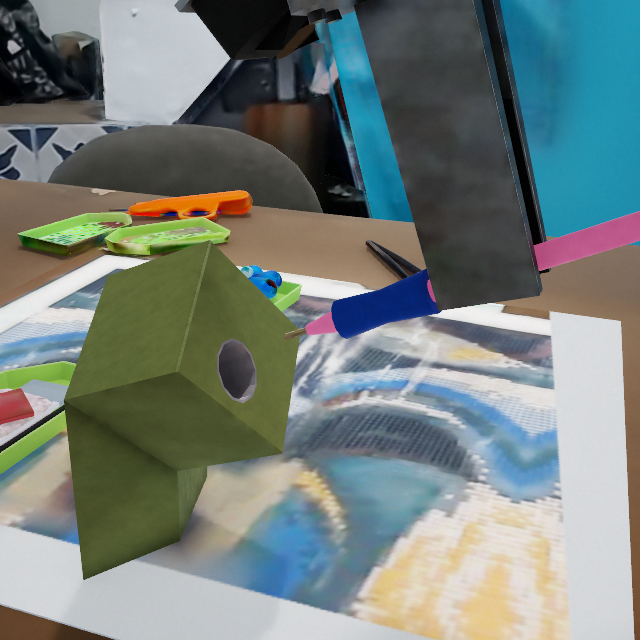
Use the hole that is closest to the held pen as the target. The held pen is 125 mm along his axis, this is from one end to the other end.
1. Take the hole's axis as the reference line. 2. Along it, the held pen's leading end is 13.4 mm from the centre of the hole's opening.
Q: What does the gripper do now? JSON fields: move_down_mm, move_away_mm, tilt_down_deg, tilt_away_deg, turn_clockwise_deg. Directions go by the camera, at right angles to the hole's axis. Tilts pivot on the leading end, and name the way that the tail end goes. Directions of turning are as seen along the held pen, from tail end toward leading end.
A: {"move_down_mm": 5.9, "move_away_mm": -7.5, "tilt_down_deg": 3, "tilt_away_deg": 1, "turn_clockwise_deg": 0}
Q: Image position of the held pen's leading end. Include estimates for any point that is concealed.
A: (285, 337)
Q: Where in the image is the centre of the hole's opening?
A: (237, 370)
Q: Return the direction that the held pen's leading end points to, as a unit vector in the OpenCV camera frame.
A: [-0.83, 0.27, 0.49]
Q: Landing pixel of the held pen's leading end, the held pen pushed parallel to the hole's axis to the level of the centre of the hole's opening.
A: (247, 346)
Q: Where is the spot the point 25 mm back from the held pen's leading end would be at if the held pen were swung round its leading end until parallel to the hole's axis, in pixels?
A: (363, 317)
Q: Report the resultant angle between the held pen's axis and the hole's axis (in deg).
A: 3
